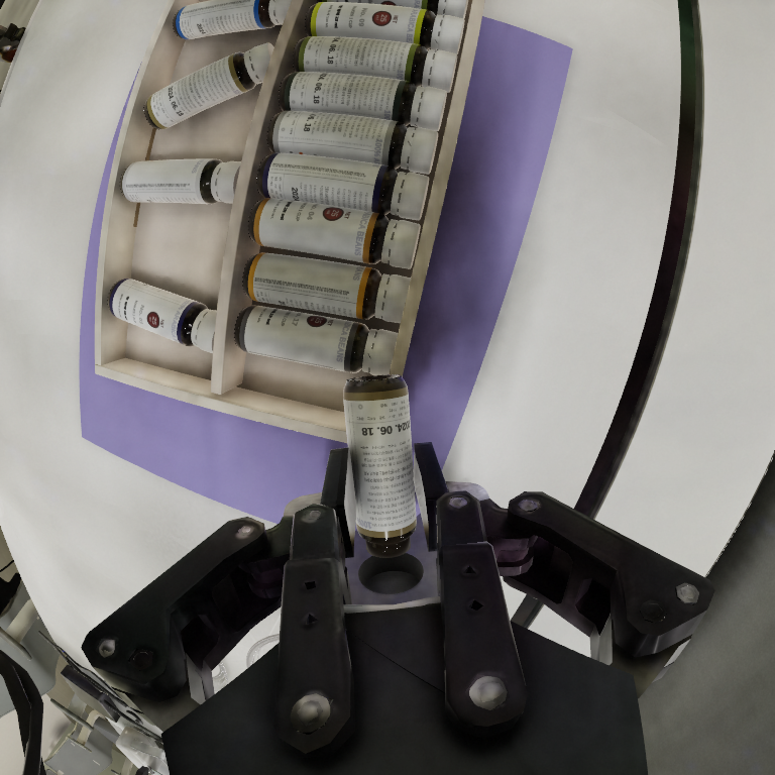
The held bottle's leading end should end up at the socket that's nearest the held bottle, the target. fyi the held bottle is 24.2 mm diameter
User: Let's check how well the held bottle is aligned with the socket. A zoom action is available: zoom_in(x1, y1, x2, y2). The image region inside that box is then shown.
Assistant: zoom_in(120, 280, 510, 670)
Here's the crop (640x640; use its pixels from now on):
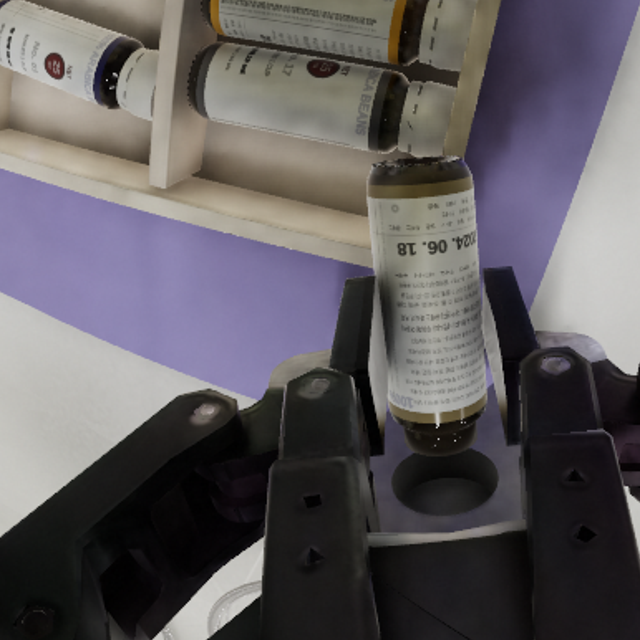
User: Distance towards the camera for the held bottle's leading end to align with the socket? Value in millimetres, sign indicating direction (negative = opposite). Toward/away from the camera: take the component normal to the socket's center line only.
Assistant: 1.8
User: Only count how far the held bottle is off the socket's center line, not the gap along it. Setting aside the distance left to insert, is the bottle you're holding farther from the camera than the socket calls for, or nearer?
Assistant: Farther
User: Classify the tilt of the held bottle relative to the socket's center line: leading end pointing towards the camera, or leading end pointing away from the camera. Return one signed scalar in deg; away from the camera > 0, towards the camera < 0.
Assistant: -10
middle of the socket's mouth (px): [444, 478]
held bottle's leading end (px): [441, 438]
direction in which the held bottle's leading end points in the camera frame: [0.08, 0.99, 0.11]
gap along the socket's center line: 12.7 mm
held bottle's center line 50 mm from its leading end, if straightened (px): [425, 258]
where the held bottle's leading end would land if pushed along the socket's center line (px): [444, 474]
